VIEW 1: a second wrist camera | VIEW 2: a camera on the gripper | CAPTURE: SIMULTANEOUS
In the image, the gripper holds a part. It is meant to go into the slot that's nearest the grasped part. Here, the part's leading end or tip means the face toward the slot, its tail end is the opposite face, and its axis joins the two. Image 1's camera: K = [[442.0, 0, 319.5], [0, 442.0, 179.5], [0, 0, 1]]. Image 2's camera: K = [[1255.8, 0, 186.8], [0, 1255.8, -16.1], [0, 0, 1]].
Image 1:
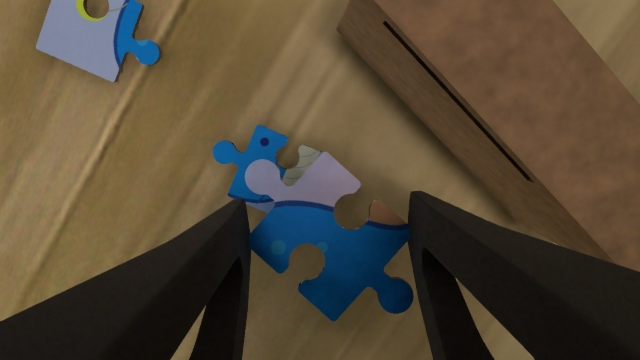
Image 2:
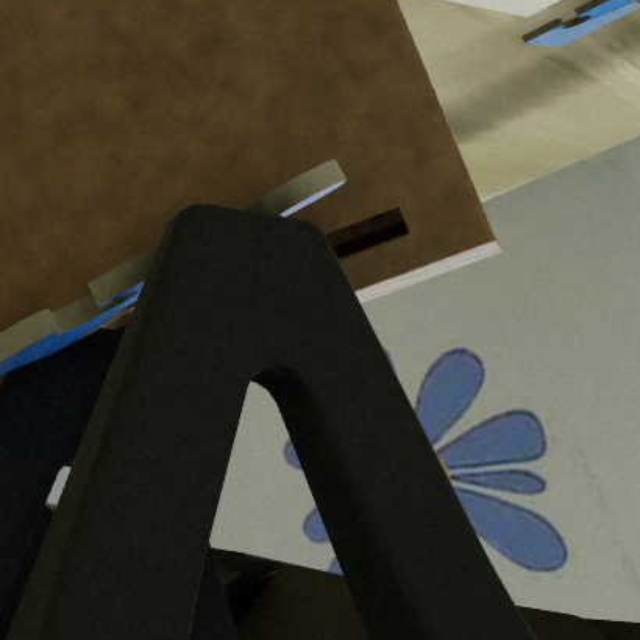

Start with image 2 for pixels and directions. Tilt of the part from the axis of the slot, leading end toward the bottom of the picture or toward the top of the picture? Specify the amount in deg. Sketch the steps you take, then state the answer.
Leading end at (160, 282)
30 mm back along its center line: (67, 309)
If it were straight, that would be at (69, 272)
The difference has a component of 37.3 px toward the bottom of the picture
At about 11.2 px/mm, that's 37.3 / 11.2 = 3.3 mm
Its tail end leans asin(3.3 / 30) = 6° that way, so its leading end points toward the top of the picture
Answer: 6 degrees up

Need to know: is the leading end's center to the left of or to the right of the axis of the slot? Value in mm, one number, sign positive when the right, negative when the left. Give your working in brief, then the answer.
Leading end at (160, 282), slot at (218, 289)
Gap along the axis ≈ 30.2 mm
Pushed straight in, it lands at (222, 289)
Its miss has a component of 4.0 px to the right
Scale that way ≈ 7.1 px/mm
Offset = 4.0 / 7.1 = 0.6 mm
Answer: +0.6

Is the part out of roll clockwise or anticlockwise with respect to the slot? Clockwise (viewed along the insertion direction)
Anticlockwise
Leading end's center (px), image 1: (369, 190)
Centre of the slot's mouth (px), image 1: (460, 104)
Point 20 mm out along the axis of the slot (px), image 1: (400, 163)
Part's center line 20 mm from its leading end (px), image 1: (316, 250)
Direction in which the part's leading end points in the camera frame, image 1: [0.67, -0.75, 0.00]
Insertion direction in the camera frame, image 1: [0.71, -0.70, -0.10]
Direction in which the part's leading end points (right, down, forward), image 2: [0.27, 0.14, 0.95]
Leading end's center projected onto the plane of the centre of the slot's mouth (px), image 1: (459, 103)

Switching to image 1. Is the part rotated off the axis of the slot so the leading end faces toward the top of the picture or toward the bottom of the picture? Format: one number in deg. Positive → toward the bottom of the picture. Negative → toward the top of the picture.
-4

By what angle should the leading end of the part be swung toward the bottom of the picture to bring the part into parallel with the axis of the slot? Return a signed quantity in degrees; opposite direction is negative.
+4
